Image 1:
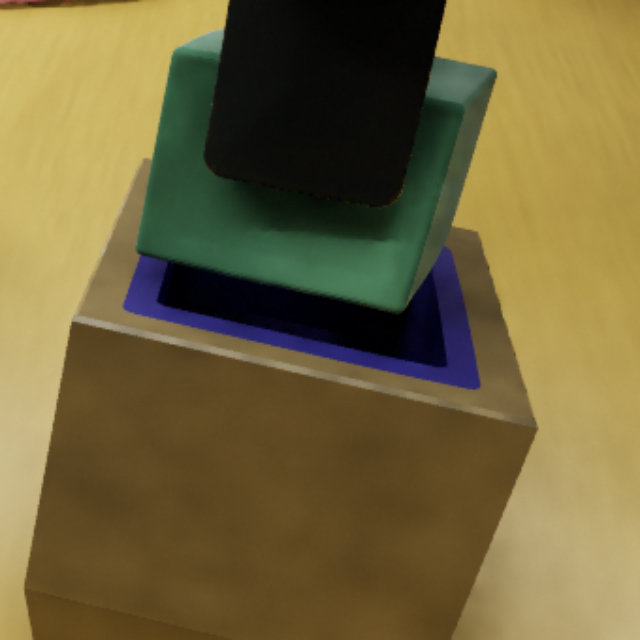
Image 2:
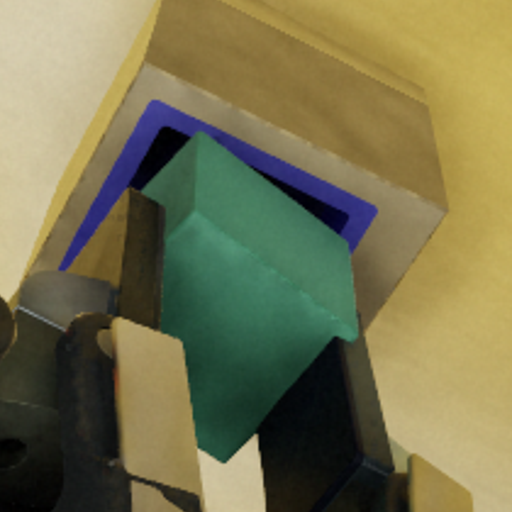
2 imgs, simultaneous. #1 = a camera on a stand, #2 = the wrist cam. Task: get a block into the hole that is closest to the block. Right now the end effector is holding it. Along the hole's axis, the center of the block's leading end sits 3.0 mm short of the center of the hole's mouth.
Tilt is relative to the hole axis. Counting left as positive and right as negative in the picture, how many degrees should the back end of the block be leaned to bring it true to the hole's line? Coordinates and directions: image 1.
-3°

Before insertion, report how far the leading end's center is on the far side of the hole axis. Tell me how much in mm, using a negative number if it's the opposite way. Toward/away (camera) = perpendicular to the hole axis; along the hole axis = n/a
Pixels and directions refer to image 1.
-1

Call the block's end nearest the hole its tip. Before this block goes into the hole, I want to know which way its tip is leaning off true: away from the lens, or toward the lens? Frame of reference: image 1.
Toward the lens

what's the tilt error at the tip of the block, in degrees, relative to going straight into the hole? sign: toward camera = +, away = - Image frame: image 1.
+4°

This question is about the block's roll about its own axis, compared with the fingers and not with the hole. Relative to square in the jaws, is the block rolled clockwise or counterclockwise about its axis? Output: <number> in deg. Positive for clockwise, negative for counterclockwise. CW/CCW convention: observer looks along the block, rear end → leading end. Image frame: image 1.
+8

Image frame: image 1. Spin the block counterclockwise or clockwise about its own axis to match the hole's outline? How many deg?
14° counterclockwise

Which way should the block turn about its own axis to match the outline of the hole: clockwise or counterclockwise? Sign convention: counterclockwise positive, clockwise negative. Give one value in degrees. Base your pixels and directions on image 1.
+14
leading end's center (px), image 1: [297, 253]
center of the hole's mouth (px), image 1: [305, 274]
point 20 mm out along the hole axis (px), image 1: [345, 130]
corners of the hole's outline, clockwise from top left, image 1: [187, 197], [428, 251], [452, 371], [155, 304]
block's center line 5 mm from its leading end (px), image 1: [306, 216]
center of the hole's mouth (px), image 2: [213, 248]
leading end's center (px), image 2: [214, 249]
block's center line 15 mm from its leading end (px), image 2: [215, 302]
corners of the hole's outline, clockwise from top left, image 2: [162, 123], [356, 216], [260, 362], [75, 278]
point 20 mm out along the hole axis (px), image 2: [204, 319]
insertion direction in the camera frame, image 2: [0.03, -0.36, 0.93]
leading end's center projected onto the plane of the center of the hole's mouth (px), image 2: [216, 239]
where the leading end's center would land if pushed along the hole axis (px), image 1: [292, 273]
